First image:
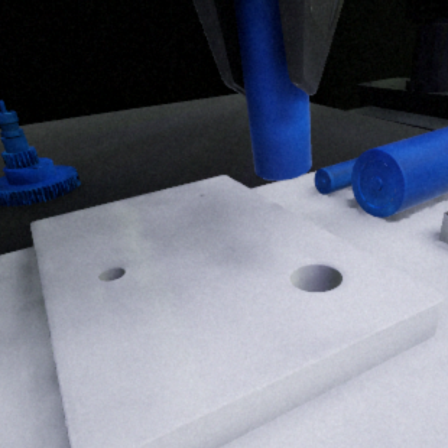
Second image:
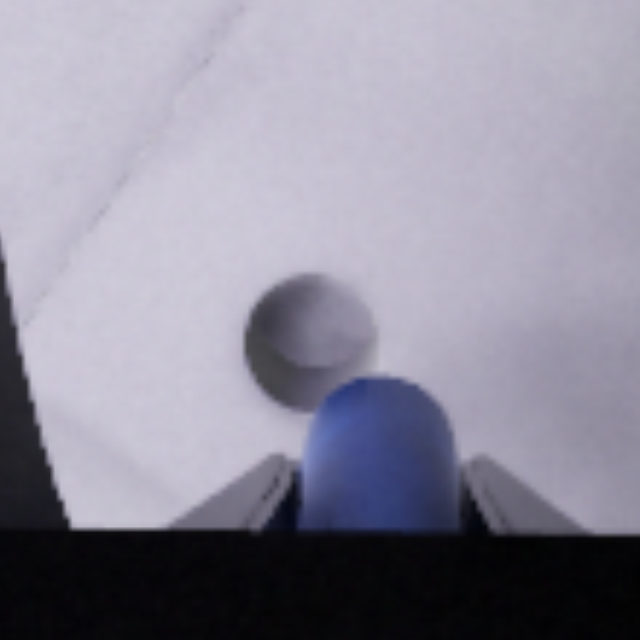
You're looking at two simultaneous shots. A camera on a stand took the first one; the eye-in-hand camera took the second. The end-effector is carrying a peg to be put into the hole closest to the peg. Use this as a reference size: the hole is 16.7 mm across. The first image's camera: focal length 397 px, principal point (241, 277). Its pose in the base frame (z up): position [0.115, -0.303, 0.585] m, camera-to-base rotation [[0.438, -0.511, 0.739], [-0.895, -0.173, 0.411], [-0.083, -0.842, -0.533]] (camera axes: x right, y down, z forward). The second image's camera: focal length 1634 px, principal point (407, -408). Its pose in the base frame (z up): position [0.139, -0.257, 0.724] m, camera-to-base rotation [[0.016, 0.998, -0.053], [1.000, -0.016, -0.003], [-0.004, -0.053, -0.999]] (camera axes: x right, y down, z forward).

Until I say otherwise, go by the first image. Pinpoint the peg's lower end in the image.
(283, 169)

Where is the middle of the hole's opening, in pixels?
(315, 277)

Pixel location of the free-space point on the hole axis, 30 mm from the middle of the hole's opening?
(317, 189)

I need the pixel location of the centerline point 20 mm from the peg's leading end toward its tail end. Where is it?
(277, 94)

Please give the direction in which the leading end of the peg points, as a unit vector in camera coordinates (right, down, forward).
[0.13, 0.79, 0.60]

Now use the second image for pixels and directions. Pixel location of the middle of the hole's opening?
(312, 343)

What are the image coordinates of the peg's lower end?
(379, 455)

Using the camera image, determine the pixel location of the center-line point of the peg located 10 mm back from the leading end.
(378, 493)

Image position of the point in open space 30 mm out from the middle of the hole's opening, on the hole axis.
(294, 457)

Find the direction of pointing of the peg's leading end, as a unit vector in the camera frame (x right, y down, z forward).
[-0.01, 0.15, 0.99]

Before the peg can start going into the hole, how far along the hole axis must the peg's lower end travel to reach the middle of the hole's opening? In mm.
36.2 mm

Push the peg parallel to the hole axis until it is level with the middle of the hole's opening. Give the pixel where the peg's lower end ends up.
(385, 318)

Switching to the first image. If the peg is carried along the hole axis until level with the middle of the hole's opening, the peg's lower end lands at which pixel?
(285, 276)

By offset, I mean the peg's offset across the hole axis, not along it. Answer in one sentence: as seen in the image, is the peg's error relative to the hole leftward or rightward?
Its error is leftward.

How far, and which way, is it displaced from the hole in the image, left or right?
9.8 mm left

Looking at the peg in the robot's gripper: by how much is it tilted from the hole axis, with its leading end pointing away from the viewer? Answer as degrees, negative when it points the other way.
5.0

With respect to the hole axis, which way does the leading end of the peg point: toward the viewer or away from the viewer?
Away

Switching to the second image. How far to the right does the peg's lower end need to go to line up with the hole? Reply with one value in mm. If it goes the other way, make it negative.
-8.9

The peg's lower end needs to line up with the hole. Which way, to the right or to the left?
Left
